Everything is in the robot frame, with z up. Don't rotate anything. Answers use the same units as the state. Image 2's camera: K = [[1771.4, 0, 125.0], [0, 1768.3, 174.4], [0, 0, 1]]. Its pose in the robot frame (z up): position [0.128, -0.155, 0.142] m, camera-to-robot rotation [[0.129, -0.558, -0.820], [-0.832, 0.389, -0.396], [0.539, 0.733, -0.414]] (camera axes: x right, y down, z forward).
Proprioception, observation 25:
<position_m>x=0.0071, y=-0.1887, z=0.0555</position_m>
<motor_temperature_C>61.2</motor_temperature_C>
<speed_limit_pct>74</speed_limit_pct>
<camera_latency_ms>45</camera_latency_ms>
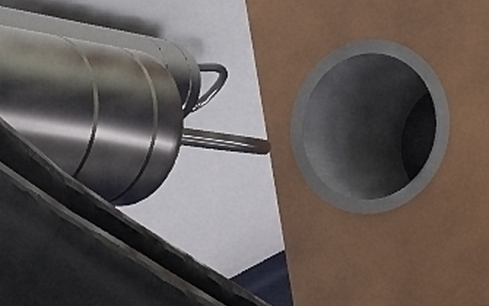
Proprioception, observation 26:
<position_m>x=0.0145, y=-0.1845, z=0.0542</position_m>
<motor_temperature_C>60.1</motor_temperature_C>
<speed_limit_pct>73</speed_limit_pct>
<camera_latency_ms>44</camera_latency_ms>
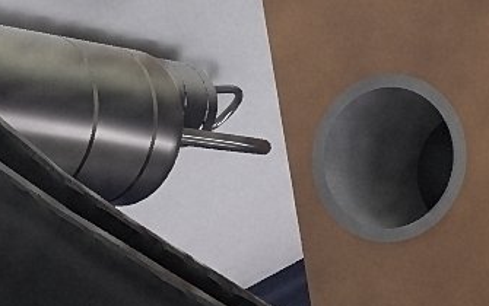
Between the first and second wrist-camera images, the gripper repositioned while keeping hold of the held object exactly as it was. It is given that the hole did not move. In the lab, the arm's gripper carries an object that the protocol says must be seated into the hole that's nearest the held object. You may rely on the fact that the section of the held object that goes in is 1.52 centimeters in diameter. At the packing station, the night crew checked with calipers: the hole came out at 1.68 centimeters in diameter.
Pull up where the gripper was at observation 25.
x=0.0071, y=-0.1887, z=0.0555
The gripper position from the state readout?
x=0.0145, y=-0.1845, z=0.0542
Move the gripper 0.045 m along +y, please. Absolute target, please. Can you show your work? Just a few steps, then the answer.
Now at x=0.0145, y=-0.1845, z=0.0542
Move by x=0.0000, y=0.0450, z=0.0000
x: 0.0145 + 0.0000 = 0.0145
y: -0.1845 + 0.0450 = -0.1395
z: 0.0542 + 0.0000 = 0.0542
So: x=0.0145, y=-0.1395, z=0.0542
